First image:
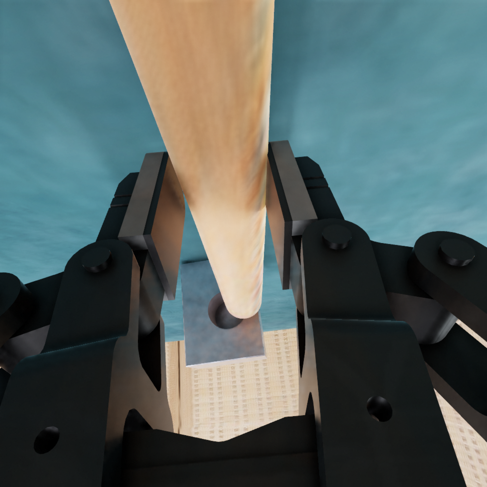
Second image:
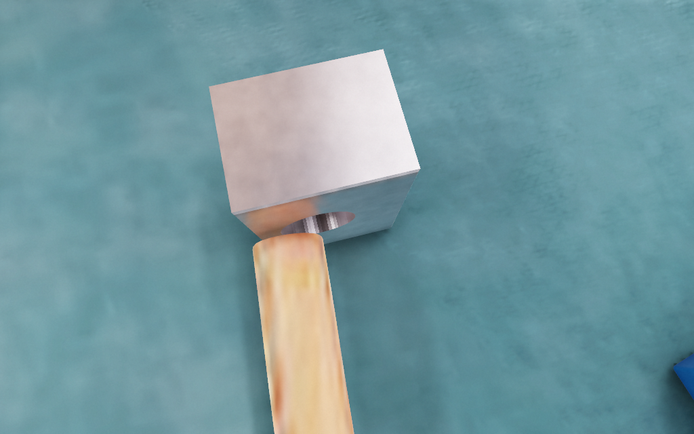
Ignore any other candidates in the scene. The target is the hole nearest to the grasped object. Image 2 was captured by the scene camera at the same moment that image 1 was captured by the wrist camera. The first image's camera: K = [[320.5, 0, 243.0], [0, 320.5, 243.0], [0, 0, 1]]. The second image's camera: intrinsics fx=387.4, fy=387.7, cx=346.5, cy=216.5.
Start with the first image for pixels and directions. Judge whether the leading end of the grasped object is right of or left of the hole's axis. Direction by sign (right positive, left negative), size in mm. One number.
12

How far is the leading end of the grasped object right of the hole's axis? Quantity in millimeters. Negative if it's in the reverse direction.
12

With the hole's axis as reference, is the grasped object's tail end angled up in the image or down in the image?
Up

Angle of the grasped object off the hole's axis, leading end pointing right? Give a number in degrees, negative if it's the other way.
-4

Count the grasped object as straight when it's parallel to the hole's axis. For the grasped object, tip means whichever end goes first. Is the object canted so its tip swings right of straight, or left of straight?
Left

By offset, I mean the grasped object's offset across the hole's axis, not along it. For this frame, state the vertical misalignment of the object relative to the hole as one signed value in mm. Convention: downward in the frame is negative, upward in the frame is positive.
+5 mm
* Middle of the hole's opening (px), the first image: [227, 309]
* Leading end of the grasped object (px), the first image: [243, 300]
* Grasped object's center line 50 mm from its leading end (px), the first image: [239, 278]
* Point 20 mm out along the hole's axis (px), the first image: [222, 303]
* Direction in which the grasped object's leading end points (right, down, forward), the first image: [0.04, 0.41, 0.91]
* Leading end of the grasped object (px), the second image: [287, 240]
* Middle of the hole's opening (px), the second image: [318, 224]
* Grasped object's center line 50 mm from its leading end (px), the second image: [307, 381]
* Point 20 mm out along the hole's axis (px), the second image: [331, 278]
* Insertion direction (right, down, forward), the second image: [-0.24, -0.94, 0.24]
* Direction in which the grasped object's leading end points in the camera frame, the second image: [-0.17, -0.96, 0.23]
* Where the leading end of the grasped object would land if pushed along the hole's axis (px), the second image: [286, 234]
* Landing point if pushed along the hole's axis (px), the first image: [243, 301]
